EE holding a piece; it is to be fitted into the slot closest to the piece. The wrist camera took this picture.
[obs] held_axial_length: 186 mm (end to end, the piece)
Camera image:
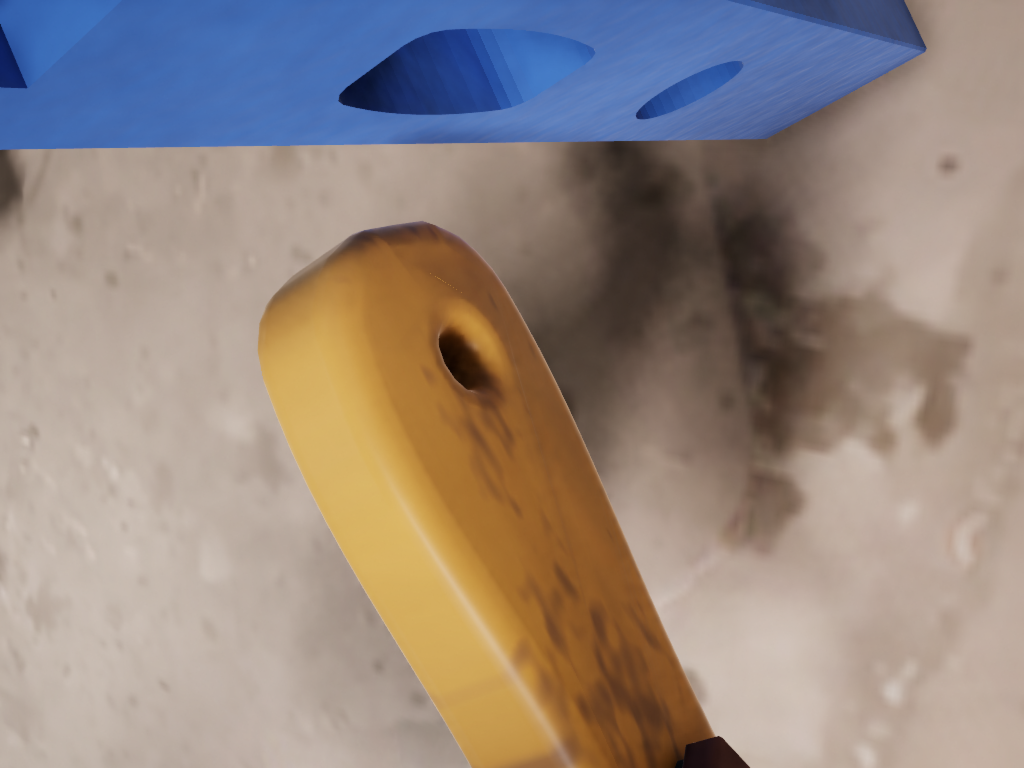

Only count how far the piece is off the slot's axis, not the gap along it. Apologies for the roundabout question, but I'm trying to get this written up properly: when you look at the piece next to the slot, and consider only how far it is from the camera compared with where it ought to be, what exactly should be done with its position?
Move it closer to the camera

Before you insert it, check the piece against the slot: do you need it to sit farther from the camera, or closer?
Closer

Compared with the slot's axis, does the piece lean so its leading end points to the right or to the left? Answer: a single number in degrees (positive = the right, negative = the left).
-3

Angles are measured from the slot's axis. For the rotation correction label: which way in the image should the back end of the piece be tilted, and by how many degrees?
Left, 3°

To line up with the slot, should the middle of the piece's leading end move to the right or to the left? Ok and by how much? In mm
right, 20.8 mm

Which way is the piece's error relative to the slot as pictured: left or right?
Left

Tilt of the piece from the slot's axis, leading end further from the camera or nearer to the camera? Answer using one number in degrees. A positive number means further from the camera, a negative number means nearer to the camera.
0

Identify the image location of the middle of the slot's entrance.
(477, 74)

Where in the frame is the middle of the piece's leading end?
(352, 249)

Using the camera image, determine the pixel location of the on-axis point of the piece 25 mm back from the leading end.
(450, 447)

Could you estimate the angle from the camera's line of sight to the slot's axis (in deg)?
73 degrees

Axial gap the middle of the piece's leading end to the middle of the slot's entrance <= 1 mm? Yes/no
no

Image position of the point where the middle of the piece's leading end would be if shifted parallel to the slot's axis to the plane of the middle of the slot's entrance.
(312, 156)

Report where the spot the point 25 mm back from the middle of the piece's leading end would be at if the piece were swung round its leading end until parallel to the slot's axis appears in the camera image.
(441, 451)
